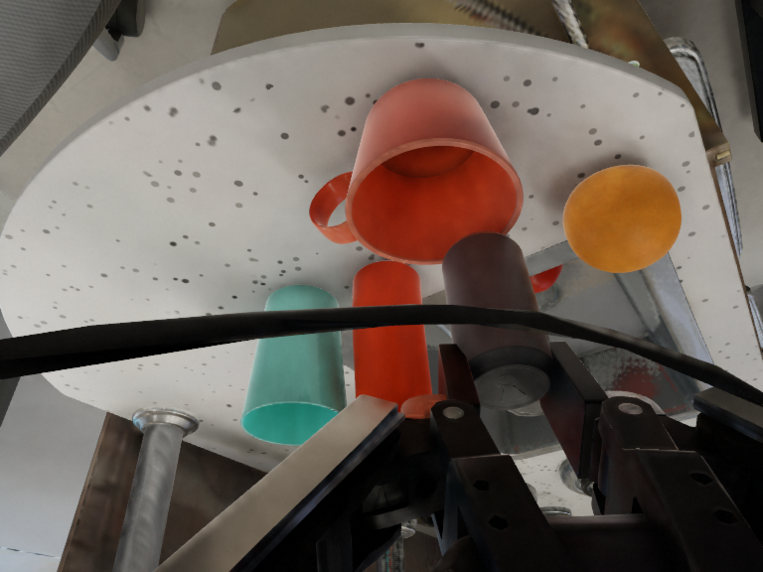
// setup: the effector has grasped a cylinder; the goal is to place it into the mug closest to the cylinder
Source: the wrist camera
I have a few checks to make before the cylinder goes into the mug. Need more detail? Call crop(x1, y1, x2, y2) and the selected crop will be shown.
crop(250, 70, 720, 540)
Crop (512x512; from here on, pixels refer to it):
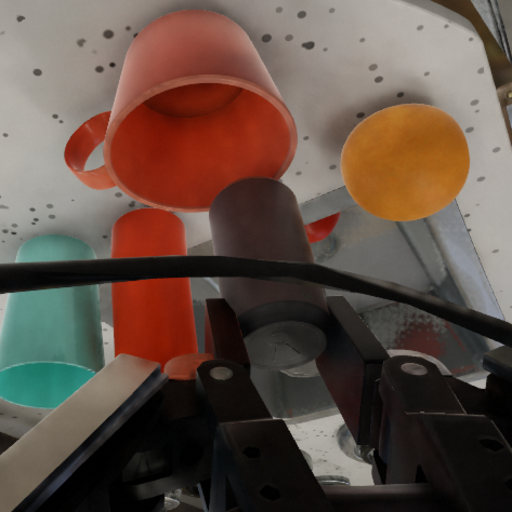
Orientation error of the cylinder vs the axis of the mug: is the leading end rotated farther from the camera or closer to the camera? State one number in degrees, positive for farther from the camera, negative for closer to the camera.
7.1
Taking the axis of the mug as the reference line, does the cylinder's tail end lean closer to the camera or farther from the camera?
closer
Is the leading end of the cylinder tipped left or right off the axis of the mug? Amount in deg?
left, 1.2°
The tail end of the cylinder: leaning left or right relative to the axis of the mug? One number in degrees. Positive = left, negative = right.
-1.2
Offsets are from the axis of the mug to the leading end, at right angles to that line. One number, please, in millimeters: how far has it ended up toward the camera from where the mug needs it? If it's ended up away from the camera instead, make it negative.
-19.0 mm
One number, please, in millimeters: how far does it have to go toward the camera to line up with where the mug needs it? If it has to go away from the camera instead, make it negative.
+19.0 mm
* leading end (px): (251, 203)
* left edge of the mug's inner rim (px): (112, 167)
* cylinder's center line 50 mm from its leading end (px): (279, 333)
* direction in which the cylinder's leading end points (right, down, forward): [-0.02, -0.71, 0.70]
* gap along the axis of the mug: 6.7 mm
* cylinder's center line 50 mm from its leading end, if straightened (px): (276, 346)
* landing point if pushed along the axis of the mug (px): (248, 187)
